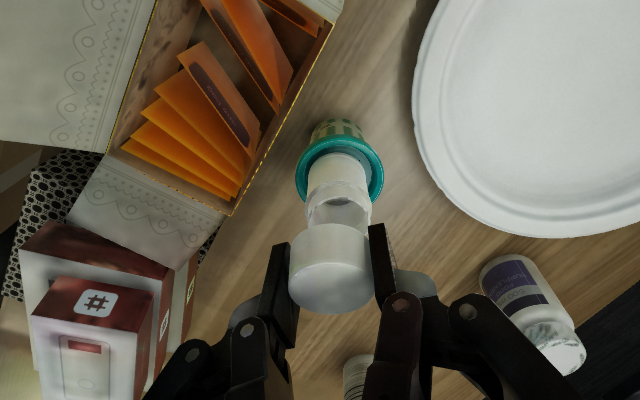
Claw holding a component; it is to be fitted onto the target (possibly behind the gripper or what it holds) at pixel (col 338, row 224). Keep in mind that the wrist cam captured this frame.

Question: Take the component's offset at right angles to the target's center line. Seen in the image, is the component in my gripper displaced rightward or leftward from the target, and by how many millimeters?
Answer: Leftward, 4 mm

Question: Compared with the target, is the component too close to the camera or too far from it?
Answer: Too close

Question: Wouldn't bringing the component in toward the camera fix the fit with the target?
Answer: No

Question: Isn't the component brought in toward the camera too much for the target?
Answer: Yes

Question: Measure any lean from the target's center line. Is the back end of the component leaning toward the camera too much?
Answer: No
